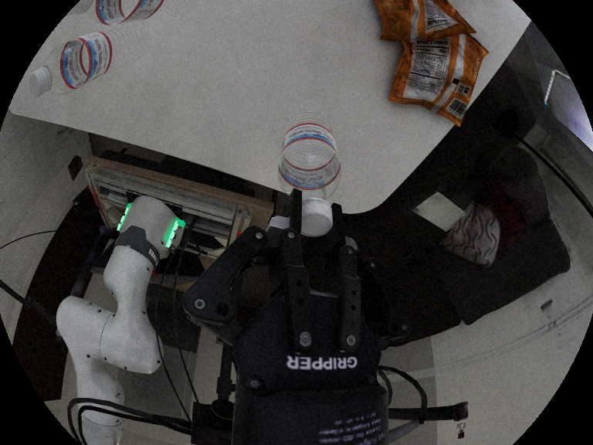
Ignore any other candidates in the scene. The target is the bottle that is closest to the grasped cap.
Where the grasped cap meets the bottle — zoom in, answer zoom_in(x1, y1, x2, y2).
zoom_in(250, 150, 350, 250)
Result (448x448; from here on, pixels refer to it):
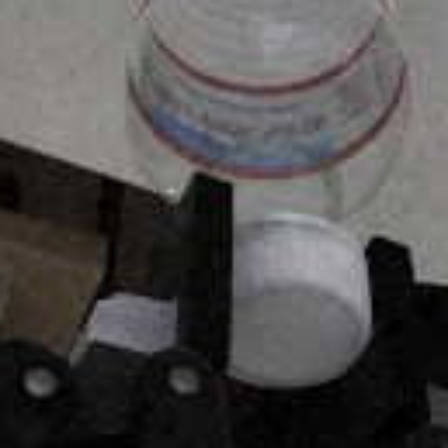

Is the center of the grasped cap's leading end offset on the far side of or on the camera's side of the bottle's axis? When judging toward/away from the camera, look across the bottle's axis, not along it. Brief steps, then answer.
Leading end at [282, 272], bottle at [267, 199]
Gap along the axis ≈ 26.4 mm
Pushed straight on, it lands at [279, 171]
Its miss has a component of 27.7 px towards the camera
Scale that way ≈ 3.9 px/mm
Offset = 27.7 / 3.9 = 7.1 mm
Answer: Camera's side

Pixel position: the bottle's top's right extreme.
[344, 198]

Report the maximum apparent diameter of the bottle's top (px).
152

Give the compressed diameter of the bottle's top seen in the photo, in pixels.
112

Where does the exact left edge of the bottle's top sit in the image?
[190, 201]

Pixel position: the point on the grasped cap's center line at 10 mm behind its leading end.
[283, 316]

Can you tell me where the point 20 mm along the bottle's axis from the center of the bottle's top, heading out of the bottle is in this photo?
[268, 274]

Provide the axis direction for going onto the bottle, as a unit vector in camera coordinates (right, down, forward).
[0.03, -0.76, 0.65]

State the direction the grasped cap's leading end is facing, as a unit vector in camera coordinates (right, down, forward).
[0.04, -0.75, 0.66]

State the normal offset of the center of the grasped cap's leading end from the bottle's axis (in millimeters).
7.5
